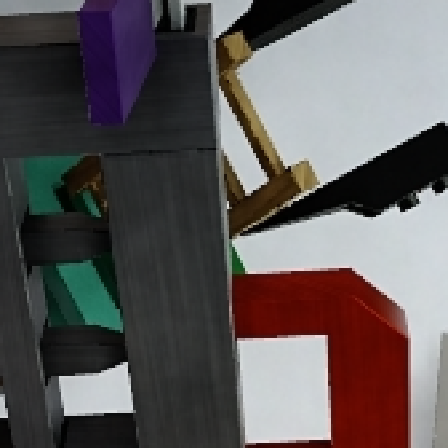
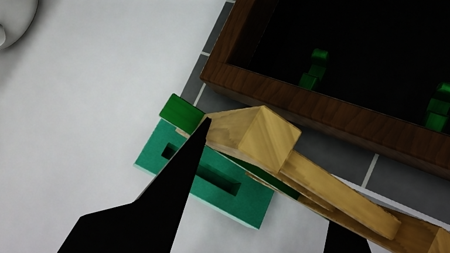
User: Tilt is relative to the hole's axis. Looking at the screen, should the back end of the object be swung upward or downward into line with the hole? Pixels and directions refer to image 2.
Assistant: upward
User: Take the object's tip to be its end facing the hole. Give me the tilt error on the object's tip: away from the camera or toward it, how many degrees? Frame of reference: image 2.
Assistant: Away from the camera, 9°
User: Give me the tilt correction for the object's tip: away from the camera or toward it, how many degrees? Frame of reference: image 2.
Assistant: Toward the camera, 9°
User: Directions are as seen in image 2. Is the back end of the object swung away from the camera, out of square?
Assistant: No
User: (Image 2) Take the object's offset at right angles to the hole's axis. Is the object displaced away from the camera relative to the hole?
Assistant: Yes
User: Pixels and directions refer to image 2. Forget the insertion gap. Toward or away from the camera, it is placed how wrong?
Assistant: Too far away from the camera
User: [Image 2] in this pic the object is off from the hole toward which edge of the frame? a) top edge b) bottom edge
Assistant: a
